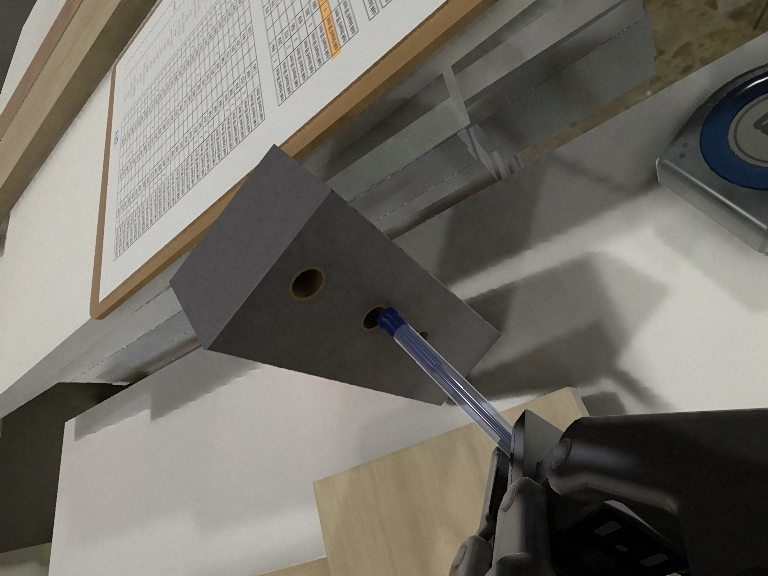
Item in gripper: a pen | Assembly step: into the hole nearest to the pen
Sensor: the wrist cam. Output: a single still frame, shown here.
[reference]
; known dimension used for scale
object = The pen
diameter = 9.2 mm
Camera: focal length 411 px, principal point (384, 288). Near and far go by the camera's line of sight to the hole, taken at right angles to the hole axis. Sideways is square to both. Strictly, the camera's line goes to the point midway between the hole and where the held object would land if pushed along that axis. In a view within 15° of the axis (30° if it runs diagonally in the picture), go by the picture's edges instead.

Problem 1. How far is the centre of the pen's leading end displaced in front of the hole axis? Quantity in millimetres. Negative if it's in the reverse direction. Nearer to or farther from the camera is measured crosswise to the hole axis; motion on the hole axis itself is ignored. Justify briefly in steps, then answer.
Leading end at (386, 316), hole at (374, 317)
Gap along the axis ≈ 1.2 mm
Pushed straight in, it lands at (384, 314)
Its miss has a component of 4.7 px away from the viewer
Scale that way ≈ 1.44 px/mm
Offset = 4.7 / 1.44 = 3.3 mm
Final answer: -3.3
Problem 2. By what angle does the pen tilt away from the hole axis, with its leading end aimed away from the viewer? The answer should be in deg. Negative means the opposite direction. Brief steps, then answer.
Leading end at (386, 316)
50 mm back along its center line: (478, 408)
If it were straight, that would be at (479, 408)
The difference has a component of 0.5 px toward the viewer
At about 0.93 px/mm, that's 0.5 / 0.93 = 0.5 mm
Its rear end leans asin(0.5 / 50) = 1° that way, so its leading end points away from the viewer
Final answer: 1
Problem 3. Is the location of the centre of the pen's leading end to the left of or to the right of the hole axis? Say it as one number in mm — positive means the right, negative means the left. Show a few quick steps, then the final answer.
Leading end at (386, 316), hole at (374, 317)
Gap along the axis ≈ 1.2 mm
Pushed straight in, it lands at (384, 314)
Its miss has a component of 9.2 px to the right
Scale that way ≈ 2.57 px/mm
Offset = 9.2 / 2.57 = 3.6 mm
Final answer: 3.6
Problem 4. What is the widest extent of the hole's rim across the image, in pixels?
28 px
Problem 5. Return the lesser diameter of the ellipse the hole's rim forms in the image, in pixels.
15 px
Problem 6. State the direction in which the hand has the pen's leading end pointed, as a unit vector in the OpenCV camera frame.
[-0.58, -0.55, 0.60]
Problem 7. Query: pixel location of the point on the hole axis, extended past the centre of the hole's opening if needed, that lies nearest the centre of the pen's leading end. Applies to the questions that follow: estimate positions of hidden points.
(376, 319)
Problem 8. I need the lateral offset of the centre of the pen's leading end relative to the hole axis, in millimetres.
4.8 mm
